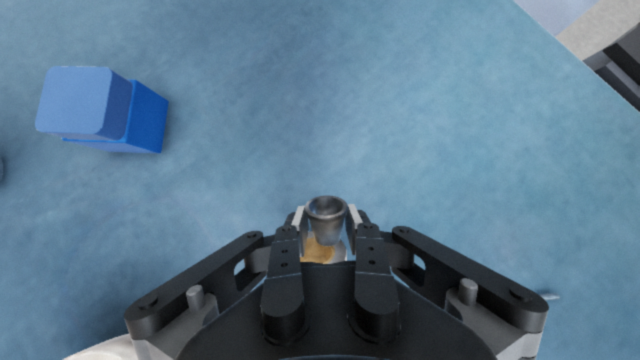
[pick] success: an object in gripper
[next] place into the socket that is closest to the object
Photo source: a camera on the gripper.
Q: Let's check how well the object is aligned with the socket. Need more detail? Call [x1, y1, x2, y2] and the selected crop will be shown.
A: [260, 170, 370, 280]
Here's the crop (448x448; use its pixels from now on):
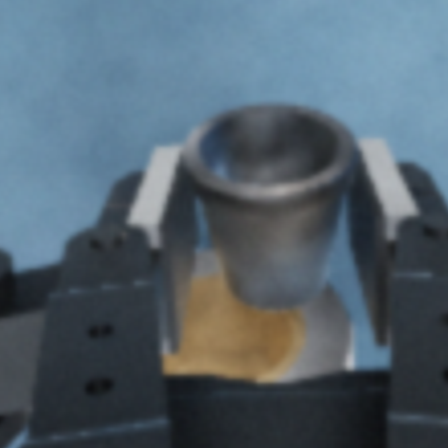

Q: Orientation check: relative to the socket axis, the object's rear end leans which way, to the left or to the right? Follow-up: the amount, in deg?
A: Right, 0.6 degrees
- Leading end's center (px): (275, 278)
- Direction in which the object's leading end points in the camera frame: [0.05, 0.91, 0.41]
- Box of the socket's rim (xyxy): [145, 280, 294, 389]

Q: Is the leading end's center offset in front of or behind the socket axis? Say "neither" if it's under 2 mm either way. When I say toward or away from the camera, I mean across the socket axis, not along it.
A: Behind

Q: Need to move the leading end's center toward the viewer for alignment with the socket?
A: Yes
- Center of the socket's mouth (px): (219, 330)

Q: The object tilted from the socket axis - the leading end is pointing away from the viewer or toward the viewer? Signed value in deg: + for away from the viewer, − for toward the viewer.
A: 1.4
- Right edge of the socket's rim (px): (294, 324)
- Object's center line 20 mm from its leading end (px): (271, 194)
